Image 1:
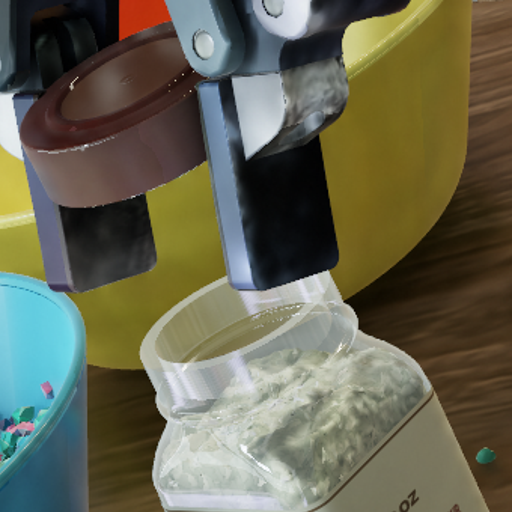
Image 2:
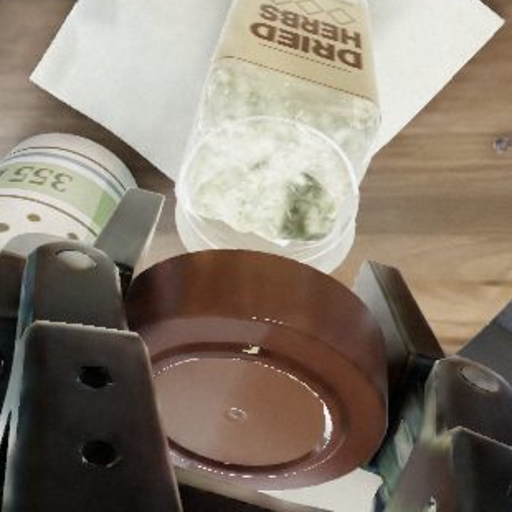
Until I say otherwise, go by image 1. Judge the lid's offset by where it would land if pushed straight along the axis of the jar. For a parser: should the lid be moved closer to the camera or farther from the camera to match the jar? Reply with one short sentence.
It should be moved closer to the camera.
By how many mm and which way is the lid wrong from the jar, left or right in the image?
1.6 mm right
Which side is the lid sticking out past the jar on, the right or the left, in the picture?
right
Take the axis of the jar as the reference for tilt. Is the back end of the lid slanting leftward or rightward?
It slants leftward.
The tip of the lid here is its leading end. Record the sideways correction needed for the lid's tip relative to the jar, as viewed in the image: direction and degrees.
Left, 2°
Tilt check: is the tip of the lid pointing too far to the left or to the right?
right
